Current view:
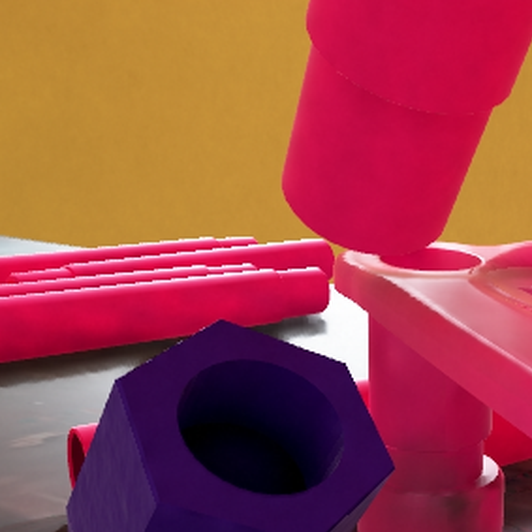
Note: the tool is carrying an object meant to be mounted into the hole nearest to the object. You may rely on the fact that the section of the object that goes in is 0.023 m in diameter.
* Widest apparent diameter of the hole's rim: 172 px
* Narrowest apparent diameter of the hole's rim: 128 px
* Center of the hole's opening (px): (264, 424)
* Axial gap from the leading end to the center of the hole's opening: 33 mm
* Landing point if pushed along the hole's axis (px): (283, 355)
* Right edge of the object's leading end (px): (442, 233)
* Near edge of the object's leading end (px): (339, 249)
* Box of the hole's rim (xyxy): [177, 359, 344, 494]
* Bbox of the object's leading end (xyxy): [280, 148, 444, 259]
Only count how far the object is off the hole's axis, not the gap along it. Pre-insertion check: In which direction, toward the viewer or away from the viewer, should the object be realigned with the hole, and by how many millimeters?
Toward the viewer, 14 mm
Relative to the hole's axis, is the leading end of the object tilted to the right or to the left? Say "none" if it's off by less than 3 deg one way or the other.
Right
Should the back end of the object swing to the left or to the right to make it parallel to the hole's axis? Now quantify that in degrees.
Right, 7.9 deg
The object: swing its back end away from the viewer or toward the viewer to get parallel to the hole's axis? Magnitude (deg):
Away, 3.7 deg
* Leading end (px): (365, 201)
